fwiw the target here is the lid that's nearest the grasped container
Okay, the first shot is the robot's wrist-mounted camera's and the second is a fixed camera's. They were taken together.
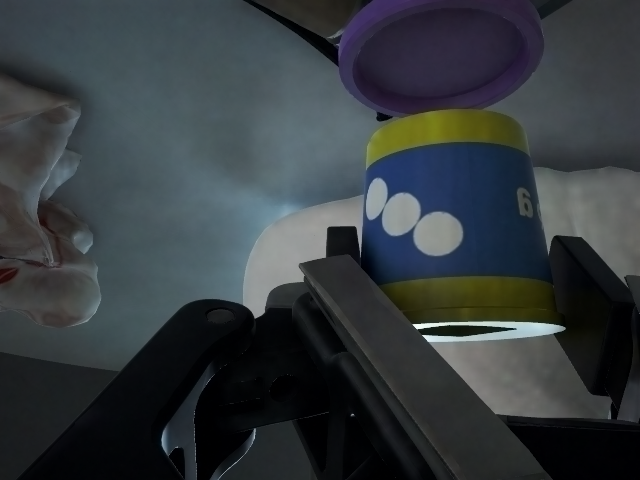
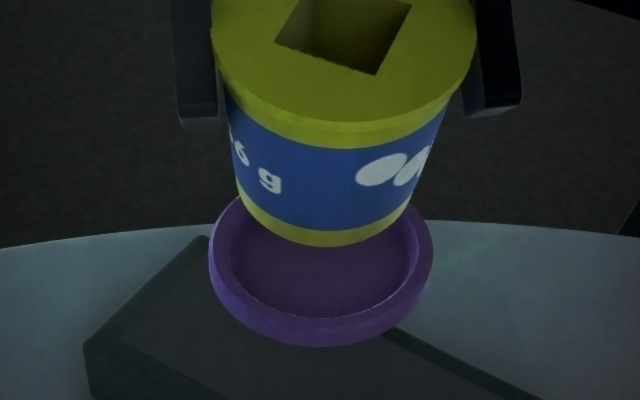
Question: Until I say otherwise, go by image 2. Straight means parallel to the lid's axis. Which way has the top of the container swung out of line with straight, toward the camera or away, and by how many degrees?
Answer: Toward the camera, 9°
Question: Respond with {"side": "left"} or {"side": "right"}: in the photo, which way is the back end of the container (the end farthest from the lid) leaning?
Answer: {"side": "right"}
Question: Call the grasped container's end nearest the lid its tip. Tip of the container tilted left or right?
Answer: Left
